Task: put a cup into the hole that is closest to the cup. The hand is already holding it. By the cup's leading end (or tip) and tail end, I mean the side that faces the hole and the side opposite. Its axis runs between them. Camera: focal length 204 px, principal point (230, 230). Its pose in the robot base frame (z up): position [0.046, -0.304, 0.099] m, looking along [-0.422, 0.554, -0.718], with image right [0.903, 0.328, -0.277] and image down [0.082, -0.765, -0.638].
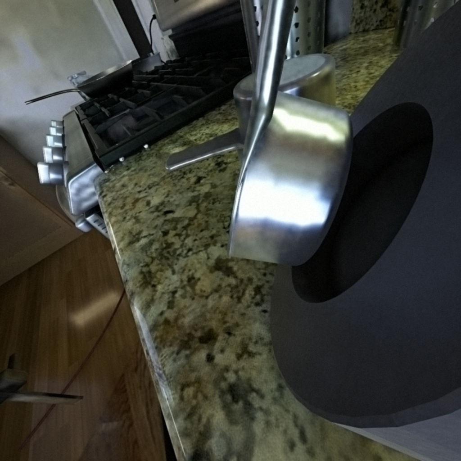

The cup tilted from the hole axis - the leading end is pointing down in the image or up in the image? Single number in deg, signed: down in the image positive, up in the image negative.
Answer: -9
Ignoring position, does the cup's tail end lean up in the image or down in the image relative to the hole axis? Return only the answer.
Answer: Down
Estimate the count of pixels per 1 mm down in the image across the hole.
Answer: 3.2
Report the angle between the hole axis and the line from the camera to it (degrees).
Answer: 69
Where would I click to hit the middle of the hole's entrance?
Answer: (335, 209)
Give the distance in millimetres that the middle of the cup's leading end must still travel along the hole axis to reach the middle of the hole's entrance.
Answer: 6.3 mm
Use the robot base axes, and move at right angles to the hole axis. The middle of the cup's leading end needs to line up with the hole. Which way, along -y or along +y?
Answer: -y
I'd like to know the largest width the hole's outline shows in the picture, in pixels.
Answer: 227
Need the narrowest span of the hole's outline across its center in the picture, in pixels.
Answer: 91
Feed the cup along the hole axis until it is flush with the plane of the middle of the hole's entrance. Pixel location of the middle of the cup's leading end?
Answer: (330, 200)
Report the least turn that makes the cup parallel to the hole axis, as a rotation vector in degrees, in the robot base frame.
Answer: [-3, 7, -6]
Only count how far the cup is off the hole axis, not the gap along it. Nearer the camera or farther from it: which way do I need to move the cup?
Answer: Nearer the camera.
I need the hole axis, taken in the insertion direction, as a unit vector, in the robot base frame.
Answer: [0.88, 0.00, -0.47]
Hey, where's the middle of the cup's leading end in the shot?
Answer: (313, 194)
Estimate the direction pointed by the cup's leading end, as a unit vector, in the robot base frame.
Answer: [0.93, 0.11, -0.36]
